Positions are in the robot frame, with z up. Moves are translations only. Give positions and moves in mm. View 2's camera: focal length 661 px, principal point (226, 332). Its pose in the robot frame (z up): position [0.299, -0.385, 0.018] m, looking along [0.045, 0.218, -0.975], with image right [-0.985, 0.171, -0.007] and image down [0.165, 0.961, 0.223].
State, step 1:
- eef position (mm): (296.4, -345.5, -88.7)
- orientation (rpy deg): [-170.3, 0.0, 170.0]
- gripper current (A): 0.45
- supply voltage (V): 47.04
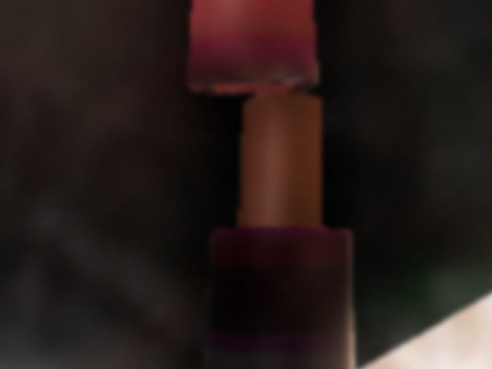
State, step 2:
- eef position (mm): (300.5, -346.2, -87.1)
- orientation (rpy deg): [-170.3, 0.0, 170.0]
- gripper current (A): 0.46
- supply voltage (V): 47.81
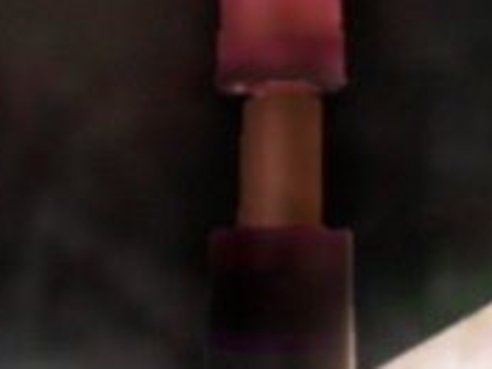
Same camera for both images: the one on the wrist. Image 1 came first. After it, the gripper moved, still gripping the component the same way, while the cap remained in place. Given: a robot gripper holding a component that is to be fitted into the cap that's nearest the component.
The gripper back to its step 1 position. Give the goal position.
(296.4, -345.5, -88.7)
